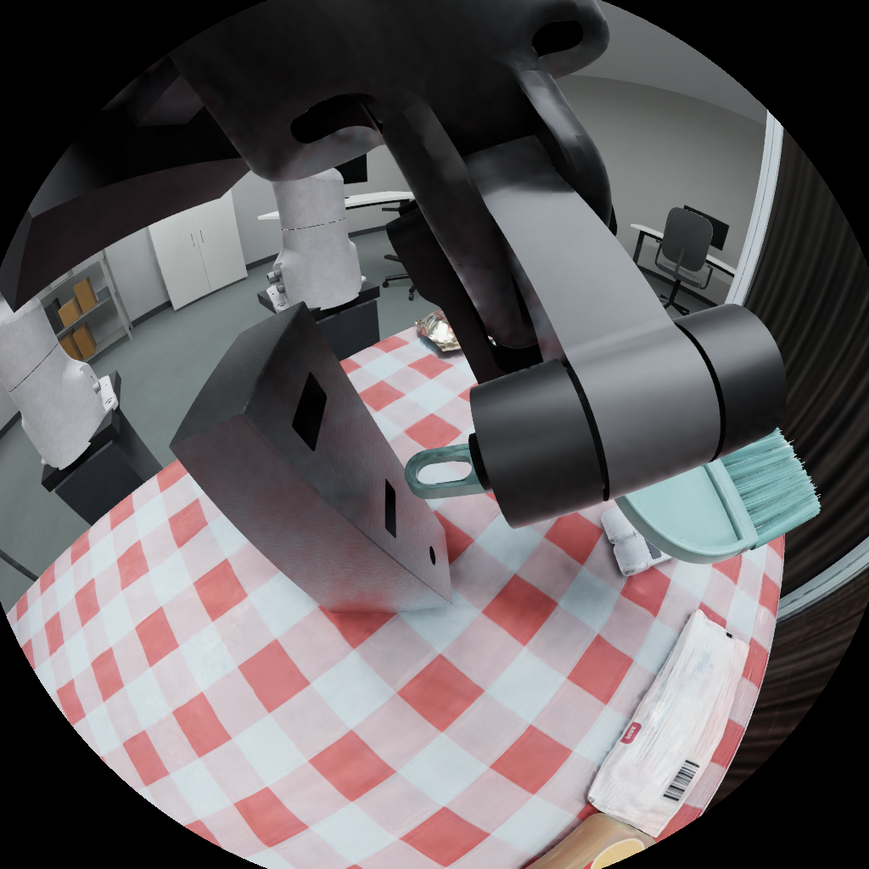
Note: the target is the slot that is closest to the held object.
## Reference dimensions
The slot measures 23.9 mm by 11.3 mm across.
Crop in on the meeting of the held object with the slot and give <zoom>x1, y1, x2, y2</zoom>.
<zoom>340, 420, 550, 630</zoom>
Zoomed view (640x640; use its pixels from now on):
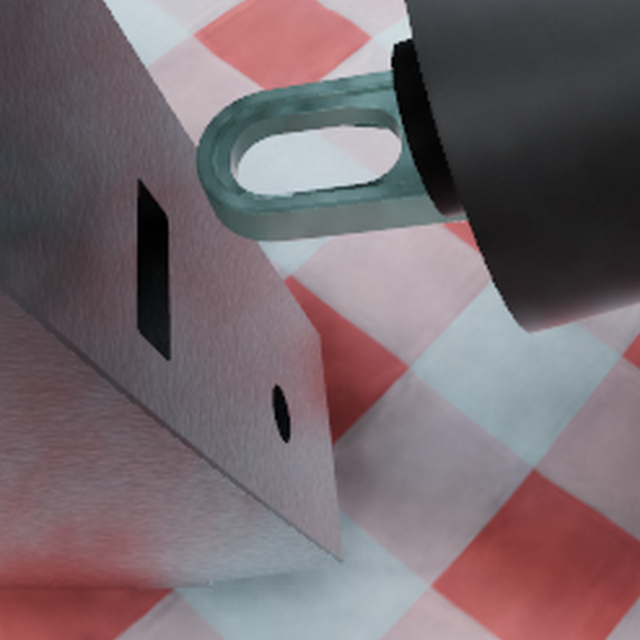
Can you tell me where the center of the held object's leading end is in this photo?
(201, 173)
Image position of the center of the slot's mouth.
(153, 269)
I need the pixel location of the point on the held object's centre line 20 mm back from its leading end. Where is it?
(351, 154)
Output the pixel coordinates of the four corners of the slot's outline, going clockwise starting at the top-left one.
(137, 176), (168, 217), (171, 364), (136, 329)
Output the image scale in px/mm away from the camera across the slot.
2.5
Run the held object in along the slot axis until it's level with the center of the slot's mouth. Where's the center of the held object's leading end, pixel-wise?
(130, 189)
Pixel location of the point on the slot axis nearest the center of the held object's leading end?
(224, 254)
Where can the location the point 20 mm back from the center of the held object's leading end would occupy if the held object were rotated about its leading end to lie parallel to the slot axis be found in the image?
(348, 137)
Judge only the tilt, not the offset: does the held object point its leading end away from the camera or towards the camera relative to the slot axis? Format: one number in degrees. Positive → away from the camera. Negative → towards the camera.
-3
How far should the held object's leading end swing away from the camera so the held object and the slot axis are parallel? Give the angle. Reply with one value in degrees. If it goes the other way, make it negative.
3
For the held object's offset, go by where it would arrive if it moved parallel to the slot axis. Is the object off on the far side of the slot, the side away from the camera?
No
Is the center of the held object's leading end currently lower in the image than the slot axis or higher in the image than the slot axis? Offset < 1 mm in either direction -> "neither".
Higher
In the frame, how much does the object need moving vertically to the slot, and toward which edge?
11.2 mm, toward the bottom edge
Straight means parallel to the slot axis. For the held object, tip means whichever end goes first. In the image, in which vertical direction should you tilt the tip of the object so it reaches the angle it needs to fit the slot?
Down
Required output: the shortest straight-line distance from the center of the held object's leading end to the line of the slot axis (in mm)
11.4 mm
